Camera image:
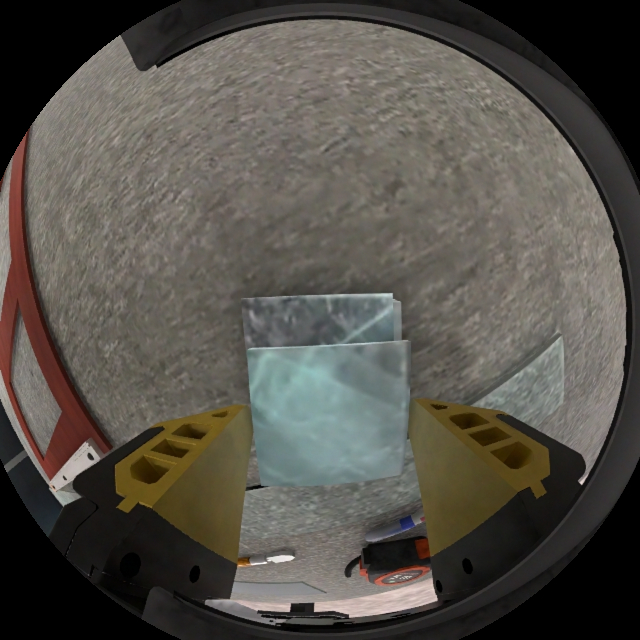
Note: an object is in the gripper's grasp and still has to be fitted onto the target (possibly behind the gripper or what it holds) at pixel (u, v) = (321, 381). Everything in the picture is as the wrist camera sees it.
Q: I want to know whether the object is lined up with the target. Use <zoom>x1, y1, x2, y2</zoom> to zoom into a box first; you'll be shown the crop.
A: <zoom>150, 260, 500, 610</zoom>
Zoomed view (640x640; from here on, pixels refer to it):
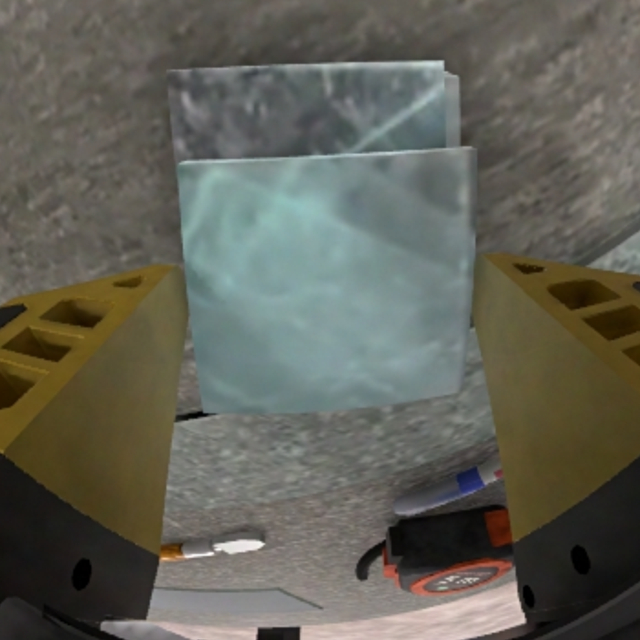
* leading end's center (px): (329, 293)
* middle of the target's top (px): (314, 221)
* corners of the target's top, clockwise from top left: (164, 70), (454, 58), (438, 334), (202, 338)
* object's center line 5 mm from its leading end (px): (330, 302)
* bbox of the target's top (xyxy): [164, 58, 454, 338]
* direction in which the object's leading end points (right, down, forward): [0.02, 0.00, 1.00]
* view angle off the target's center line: 25°
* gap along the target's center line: 8.3 mm
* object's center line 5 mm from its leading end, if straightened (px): (329, 305)
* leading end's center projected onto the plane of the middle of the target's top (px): (329, 275)

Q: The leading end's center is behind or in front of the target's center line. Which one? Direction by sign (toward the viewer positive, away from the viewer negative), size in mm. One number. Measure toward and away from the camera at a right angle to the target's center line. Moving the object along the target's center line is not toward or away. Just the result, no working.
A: -15.0

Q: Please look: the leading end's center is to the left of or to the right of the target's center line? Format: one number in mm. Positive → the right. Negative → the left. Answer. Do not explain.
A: 3.9

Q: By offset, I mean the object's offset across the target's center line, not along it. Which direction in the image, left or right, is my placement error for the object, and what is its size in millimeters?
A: Right, 3.9 mm

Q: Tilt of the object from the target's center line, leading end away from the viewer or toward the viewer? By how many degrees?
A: 10° away
